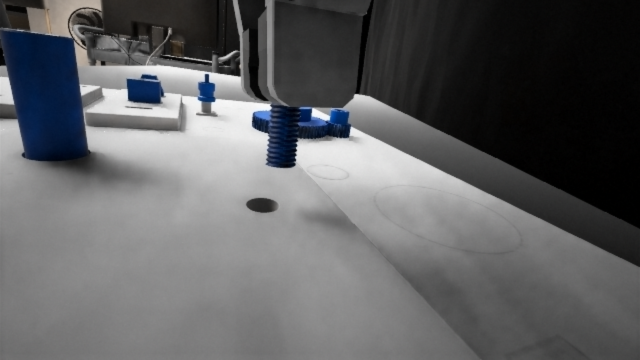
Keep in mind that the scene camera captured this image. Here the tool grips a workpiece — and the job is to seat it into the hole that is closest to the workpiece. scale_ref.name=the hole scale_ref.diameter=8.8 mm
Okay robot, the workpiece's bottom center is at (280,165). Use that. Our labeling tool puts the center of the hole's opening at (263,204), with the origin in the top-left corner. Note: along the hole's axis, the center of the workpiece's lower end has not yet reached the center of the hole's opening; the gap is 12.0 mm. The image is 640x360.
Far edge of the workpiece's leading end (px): (280,162)
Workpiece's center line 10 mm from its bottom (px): (283,128)
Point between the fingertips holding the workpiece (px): (287,107)
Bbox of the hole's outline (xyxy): [246, 197, 279, 212]
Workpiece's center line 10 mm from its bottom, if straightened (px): (284,128)
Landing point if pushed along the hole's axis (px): (276,204)

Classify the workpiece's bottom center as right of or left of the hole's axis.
Right

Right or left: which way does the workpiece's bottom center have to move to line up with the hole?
Left

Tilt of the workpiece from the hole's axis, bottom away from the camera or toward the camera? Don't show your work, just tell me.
Toward
